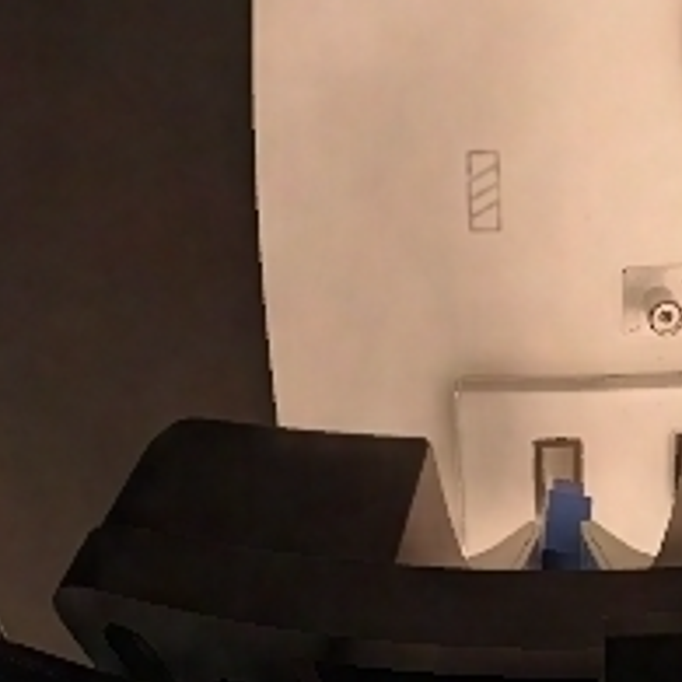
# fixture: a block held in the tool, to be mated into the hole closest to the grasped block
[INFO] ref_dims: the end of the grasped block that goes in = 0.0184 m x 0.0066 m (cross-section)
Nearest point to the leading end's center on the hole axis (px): (559, 521)
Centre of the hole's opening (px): (558, 480)
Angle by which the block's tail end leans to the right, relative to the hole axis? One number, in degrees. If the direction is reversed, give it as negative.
0
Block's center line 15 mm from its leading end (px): (559, 546)
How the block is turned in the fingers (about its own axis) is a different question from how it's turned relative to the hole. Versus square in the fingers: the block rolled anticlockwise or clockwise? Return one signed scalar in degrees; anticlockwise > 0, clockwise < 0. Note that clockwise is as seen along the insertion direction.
-13
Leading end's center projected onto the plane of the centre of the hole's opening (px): (558, 474)
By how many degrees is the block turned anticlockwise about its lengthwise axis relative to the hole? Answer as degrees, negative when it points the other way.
-14
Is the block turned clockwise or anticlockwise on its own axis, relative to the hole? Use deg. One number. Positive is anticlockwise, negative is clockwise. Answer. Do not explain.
-14
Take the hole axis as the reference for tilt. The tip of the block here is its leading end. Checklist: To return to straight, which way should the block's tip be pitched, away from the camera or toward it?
The tip should be pitched 4° toward the camera.
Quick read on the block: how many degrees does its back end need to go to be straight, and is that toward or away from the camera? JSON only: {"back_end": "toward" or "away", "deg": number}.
{"back_end": "away", "deg": 4}
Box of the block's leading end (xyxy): [536, 477, 582, 550]
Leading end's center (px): (558, 514)
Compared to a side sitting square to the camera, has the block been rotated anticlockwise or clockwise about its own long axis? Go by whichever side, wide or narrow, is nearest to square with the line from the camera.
Clockwise
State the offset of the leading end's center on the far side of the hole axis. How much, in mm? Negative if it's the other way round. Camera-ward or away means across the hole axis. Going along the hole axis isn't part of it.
-1.7
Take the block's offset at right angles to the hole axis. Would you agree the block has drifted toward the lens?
Yes
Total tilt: 4°
